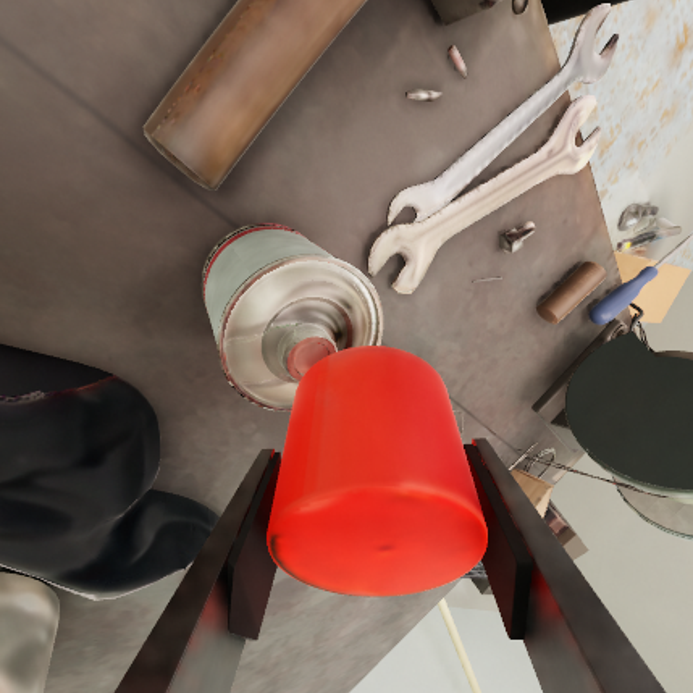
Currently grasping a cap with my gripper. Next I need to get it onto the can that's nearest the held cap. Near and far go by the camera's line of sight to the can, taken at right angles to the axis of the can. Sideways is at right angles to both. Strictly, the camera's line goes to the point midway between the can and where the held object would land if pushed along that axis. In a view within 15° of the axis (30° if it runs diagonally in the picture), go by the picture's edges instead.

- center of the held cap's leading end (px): [370, 409]
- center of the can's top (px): [312, 360]
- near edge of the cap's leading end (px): [335, 352]
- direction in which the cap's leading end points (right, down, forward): [0.01, -0.58, 0.81]
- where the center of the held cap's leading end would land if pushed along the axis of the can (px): [345, 377]
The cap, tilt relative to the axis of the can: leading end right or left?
right
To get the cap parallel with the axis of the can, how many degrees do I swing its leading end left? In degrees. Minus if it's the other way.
25
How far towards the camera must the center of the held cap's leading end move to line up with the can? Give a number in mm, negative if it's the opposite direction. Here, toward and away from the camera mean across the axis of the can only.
17.0
